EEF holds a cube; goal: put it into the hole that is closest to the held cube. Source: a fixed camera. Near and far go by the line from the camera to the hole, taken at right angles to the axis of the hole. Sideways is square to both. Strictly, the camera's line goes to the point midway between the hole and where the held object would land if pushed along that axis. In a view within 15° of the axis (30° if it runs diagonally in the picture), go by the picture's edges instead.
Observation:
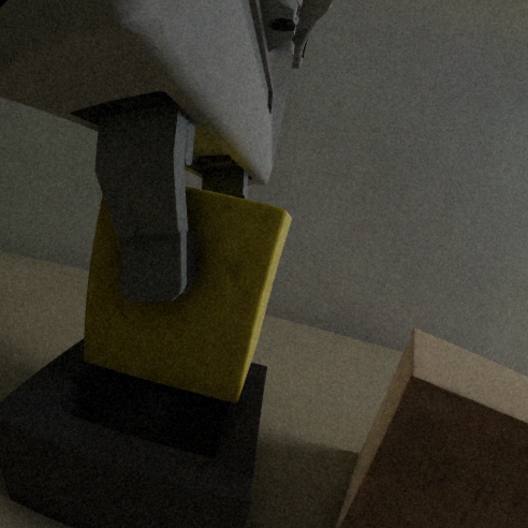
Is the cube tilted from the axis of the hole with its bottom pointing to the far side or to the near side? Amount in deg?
Near side, 1°

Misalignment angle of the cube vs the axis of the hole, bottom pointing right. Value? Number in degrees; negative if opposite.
1

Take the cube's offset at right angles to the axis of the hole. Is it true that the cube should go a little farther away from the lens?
No

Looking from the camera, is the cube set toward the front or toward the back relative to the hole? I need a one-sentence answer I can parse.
It is set toward the back.

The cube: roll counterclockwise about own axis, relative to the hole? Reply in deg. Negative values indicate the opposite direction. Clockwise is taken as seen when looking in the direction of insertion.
-1

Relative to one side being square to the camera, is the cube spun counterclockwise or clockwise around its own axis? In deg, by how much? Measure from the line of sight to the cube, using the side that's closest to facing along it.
Clockwise, 15°

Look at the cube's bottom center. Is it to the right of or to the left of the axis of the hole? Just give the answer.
Right

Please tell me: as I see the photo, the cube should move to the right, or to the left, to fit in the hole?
To the left
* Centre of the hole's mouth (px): (153, 387)
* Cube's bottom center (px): (180, 352)
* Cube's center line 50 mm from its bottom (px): (204, 229)
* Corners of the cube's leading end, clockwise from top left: (82, 362), (145, 317), (256, 346), (237, 404)
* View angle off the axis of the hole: 59°
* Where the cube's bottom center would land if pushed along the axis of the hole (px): (177, 372)
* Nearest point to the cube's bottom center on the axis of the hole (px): (155, 365)
